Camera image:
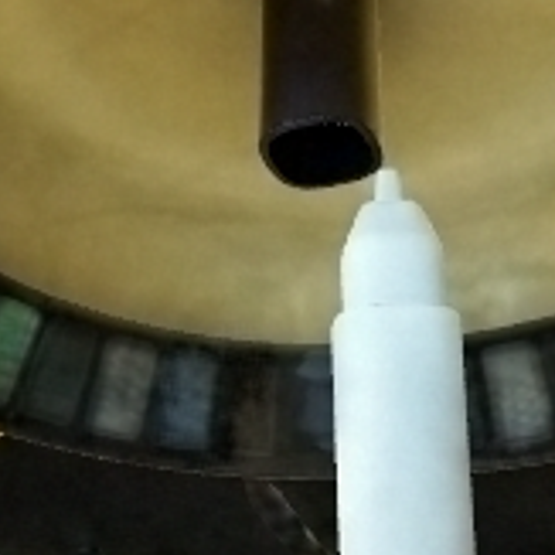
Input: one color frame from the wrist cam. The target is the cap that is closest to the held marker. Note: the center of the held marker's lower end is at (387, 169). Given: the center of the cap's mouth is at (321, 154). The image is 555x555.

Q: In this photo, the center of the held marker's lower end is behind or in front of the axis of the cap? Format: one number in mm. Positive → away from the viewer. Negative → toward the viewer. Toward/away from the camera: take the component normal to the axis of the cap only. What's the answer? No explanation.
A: +1.3
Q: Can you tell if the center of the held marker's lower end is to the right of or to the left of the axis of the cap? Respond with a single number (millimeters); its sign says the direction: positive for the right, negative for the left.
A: +9.9
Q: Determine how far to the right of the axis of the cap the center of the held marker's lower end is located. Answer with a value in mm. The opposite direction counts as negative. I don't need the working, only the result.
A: +9.9
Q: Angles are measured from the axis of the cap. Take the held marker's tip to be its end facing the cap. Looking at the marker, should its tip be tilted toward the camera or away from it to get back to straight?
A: away
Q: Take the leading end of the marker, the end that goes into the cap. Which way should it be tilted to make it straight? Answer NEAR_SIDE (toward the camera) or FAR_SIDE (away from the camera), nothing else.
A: FAR_SIDE
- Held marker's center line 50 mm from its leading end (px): (403, 495)
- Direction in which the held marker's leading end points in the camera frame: [0.00, -0.94, 0.34]
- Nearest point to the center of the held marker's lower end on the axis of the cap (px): (321, 168)
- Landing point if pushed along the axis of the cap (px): (386, 156)
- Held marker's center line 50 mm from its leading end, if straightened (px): (402, 482)
